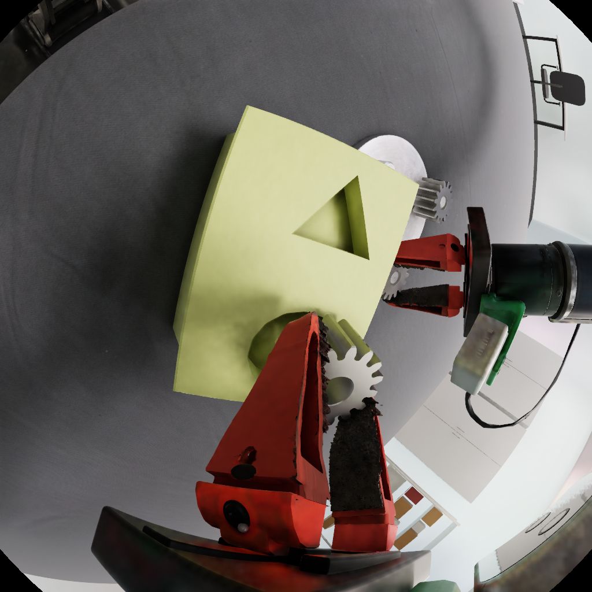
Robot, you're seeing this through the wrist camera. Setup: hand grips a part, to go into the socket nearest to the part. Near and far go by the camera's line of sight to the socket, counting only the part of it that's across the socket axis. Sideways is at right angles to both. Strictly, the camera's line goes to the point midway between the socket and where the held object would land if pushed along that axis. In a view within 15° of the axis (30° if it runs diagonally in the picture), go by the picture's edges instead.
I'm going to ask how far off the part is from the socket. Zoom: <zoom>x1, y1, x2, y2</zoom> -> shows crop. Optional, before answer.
<zoom>230, 250, 440, 460</zoom>
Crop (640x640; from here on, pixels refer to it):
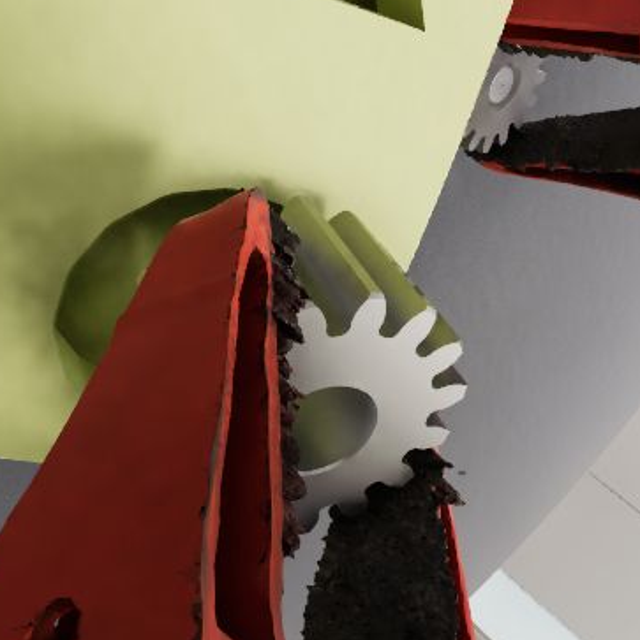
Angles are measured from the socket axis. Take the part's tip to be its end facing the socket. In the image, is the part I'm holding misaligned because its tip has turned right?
Yes
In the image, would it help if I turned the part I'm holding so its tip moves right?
No
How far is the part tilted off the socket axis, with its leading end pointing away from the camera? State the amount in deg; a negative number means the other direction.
-4
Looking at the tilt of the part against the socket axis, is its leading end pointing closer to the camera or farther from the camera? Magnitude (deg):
4° closer
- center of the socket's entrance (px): (198, 321)
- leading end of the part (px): (260, 319)
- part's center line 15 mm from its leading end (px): (293, 382)
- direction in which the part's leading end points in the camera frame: [-0.25, -0.40, 0.88]
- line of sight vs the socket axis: 35°
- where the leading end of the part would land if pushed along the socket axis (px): (253, 309)
